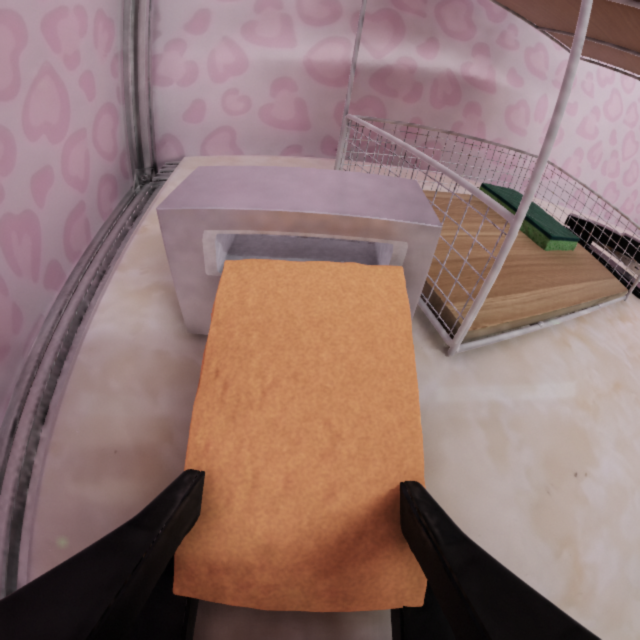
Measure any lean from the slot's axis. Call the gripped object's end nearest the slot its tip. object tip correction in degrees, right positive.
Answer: 2
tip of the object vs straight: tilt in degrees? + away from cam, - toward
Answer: -15°
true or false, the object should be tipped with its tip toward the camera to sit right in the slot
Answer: false
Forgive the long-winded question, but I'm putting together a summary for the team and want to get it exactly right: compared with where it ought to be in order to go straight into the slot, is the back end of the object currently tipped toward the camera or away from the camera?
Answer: Away
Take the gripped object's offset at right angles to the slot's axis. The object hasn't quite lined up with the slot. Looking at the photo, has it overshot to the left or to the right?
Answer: It has overshot to the right.
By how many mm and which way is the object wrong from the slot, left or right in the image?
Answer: 4.6 mm right
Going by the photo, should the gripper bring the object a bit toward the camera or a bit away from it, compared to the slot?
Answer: A bit toward the camera, 2.7 mm.
